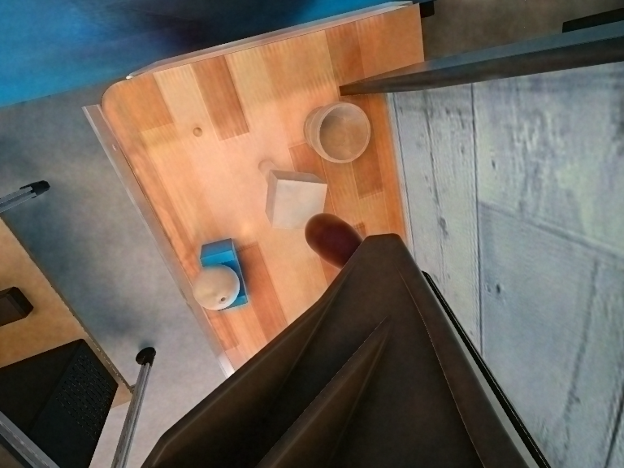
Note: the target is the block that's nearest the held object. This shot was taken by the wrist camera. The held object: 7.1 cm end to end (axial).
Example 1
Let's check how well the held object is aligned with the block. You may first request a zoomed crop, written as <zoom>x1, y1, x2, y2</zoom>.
<zoom>250, 140, 400, 290</zoom>
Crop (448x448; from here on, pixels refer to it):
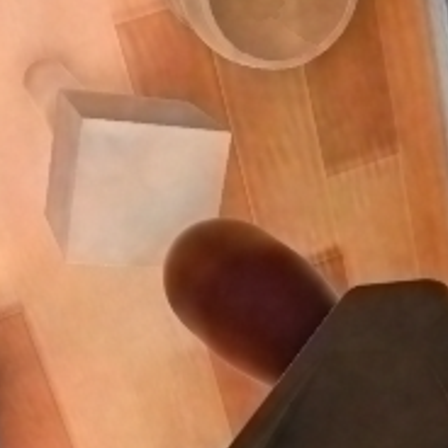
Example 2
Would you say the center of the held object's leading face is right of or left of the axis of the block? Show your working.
Leading end at [208, 265], block at [149, 197]
Gap along the axis ≈ 30.7 mm
Pushed straight on, it lands at [162, 208]
Its miss has a component of 12.8 px right
Scale that way ≈ 5.26 px/mm
Offset = 12.8 / 5.26 = 2.4 mm
Answer: Right
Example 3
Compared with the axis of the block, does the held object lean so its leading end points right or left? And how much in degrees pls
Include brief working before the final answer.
Leading end at [208, 265]
30 mm back along its center line: [289, 331]
If it were straight, that would be at [275, 345]
The difference has a component of 14.7 px right
At about 7.34 px/mm, that's 14.7 / 7.34 = 2.0 mm
Its back end leans asin(2.0 / 30) = 4° that way, so its leading end points left
Answer: Left, 4 deg
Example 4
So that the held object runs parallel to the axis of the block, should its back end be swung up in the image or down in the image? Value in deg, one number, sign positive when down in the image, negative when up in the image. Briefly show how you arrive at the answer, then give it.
Leading end at [208, 265]
30 mm back along its center line: [289, 331]
If it were straight, that would be at [275, 345]
The difference has a component of 12.2 px up in the image
At about 6.98 px/mm, that's 12.2 / 6.98 = 1.7 mm
Its back end leans asin(1.7 / 30) = 3° that way, so its leading end points down in the image
Answer: 3
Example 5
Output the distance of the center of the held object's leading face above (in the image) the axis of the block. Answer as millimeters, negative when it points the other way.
-2.3
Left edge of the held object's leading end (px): [159, 271]
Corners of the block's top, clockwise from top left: [81, 116], [234, 131], [210, 271], [64, 264]
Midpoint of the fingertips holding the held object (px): [442, 339]
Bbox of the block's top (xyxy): [64, 116, 234, 271]
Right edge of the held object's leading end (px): [256, 260]
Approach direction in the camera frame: [-0.26, -0.36, 0.90]
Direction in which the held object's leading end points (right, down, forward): [-0.33, -0.30, 0.90]
